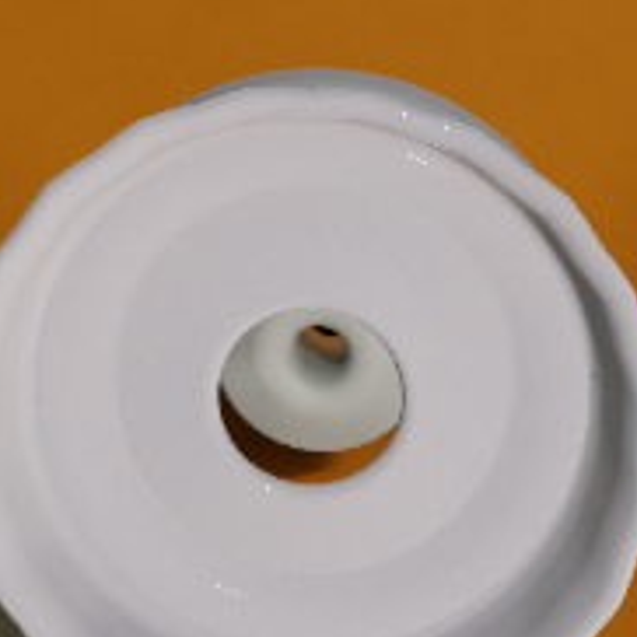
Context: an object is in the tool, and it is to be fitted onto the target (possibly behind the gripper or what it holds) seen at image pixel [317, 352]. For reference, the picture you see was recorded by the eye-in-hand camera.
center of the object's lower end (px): (319, 338)
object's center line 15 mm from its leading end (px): (308, 402)
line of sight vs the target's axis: 19°
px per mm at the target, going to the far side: 12.3
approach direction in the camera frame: [0.11, -0.19, 0.97]
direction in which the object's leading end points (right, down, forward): [0.04, -0.18, 0.98]
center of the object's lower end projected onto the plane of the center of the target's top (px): (324, 324)
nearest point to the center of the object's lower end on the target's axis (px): (312, 365)
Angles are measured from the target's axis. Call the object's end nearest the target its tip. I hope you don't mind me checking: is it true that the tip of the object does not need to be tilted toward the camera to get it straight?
No
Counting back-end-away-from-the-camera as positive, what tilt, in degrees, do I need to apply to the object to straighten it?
2 degrees
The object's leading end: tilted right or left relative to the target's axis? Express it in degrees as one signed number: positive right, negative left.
-4
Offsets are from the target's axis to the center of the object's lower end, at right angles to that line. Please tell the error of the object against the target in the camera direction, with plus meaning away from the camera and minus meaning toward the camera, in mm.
-2.3 mm
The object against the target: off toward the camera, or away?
toward the camera
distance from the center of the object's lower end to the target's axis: 2.3 mm
